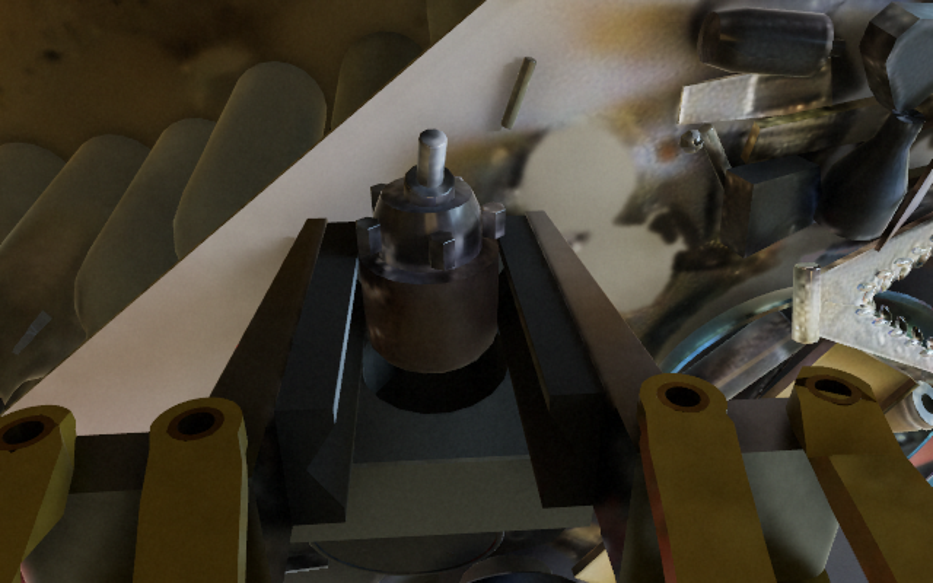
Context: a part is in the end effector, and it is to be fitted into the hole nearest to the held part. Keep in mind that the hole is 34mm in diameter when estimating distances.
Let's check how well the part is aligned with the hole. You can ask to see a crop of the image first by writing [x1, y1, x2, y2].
[230, 50, 690, 510]
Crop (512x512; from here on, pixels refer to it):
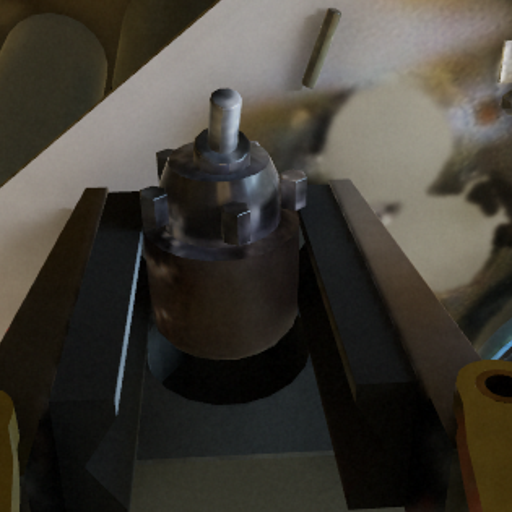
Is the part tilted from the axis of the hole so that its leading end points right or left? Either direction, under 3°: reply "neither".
neither
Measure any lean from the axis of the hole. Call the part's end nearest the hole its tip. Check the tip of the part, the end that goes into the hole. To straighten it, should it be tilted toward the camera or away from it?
Away from it
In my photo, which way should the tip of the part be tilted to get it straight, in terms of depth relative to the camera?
Away from the camera
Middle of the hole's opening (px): [228, 342]
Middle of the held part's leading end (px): [225, 318]
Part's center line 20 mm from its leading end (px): [222, 233]
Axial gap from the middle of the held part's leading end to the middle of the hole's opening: 7 mm
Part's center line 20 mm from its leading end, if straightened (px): [221, 237]
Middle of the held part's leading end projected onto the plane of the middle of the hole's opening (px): [226, 342]
